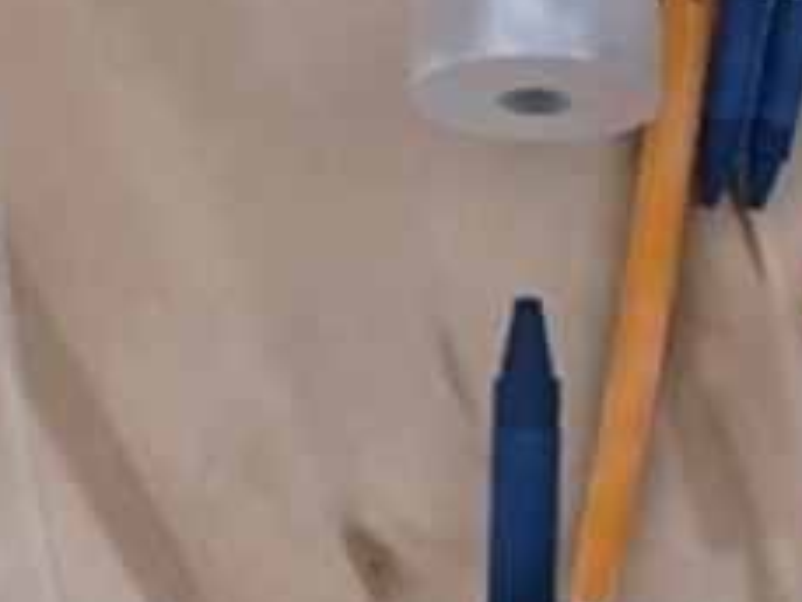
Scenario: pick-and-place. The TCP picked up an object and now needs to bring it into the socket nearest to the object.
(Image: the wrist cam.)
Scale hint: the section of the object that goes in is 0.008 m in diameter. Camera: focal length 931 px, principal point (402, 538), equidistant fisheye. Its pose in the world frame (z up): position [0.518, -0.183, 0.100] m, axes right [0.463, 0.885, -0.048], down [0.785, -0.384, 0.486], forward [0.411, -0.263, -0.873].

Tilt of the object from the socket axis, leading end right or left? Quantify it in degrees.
Left, 1 deg
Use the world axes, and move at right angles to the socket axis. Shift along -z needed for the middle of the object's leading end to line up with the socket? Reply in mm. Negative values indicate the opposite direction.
-1.9
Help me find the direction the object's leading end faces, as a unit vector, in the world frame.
[-0.82, 0.42, -0.38]
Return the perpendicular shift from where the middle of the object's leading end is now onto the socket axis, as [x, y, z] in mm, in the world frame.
[-0.5, 0.6, 1.9]
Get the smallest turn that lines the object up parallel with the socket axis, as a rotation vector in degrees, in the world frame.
[0, 0, -1]
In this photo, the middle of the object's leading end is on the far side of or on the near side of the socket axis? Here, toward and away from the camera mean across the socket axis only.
Far side
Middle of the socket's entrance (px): (535, 102)
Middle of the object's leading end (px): (527, 297)
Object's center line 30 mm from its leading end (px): (522, 563)
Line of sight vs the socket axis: 70 deg
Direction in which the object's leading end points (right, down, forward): [0.01, -0.99, -0.12]
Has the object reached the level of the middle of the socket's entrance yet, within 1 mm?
No
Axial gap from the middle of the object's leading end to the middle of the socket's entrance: 22.7 mm
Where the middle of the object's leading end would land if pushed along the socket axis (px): (530, 108)
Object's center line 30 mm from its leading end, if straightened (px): (518, 563)
